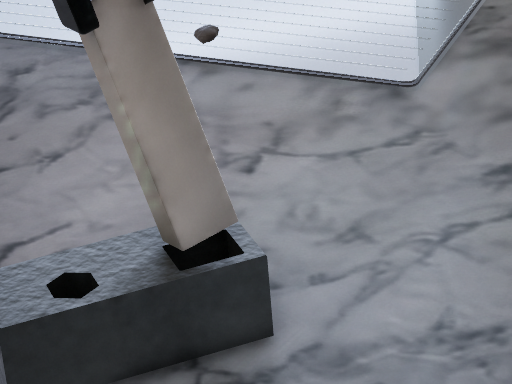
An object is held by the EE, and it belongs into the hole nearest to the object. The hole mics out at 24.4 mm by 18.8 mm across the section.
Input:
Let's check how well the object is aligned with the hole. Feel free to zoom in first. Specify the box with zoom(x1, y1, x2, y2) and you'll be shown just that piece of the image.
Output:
zoom(20, 0, 310, 290)
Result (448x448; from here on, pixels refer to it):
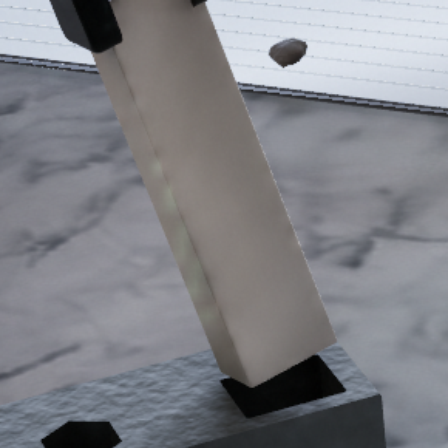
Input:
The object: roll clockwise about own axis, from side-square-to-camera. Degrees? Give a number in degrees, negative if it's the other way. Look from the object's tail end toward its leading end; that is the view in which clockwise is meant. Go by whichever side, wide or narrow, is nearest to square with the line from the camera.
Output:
-18
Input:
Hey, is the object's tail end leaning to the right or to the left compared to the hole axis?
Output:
Left
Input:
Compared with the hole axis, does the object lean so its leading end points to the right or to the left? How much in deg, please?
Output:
Right, 15°
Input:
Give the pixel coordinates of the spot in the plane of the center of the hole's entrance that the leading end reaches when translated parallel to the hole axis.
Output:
(281, 375)
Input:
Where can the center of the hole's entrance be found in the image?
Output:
(282, 385)
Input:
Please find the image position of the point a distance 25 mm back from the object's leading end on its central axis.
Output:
(241, 261)
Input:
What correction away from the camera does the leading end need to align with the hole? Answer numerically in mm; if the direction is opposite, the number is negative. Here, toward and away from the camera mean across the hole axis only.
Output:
-4.6
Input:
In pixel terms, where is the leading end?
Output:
(279, 358)
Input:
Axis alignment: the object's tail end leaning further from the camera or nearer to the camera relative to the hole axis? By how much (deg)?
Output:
Further, 10°
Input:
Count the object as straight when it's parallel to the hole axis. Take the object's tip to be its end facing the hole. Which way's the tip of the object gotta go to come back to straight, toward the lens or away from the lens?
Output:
Away
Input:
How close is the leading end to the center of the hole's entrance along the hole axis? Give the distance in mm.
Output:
4.7 mm
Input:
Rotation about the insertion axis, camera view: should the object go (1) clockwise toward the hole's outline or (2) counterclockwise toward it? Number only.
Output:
1
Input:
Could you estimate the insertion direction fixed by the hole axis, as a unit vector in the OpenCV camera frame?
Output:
[0.07, 0.86, 0.50]
